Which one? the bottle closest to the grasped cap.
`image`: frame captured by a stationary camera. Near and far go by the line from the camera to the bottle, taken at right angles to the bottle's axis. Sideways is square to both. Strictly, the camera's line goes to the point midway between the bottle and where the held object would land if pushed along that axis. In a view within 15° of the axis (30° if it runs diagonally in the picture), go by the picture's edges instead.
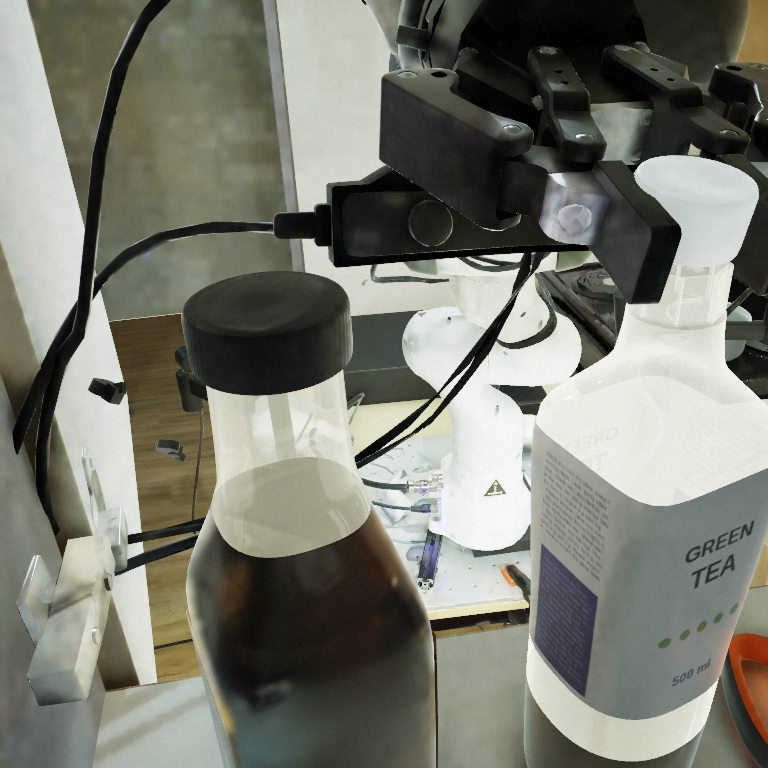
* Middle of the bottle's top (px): (682, 261)
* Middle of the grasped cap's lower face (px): (678, 237)
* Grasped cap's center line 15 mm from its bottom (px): (694, 184)
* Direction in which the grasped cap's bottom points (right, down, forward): [-0.03, 0.78, 0.63]
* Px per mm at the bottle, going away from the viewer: 1.3
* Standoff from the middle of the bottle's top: 5.6 mm
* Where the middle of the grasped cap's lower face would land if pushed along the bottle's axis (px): (676, 258)
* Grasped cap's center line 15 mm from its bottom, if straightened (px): (686, 181)
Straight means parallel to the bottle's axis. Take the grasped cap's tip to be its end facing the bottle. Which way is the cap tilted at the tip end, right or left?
Left
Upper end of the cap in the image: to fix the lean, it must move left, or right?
left
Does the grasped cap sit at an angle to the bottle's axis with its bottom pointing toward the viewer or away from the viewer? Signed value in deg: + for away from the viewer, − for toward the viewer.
7
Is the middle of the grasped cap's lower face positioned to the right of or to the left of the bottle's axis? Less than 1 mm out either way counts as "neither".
Left
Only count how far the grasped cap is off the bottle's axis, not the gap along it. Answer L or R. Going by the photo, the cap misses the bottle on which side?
L
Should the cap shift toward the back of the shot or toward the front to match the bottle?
Toward the front
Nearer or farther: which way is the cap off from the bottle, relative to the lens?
Farther
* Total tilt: 11°
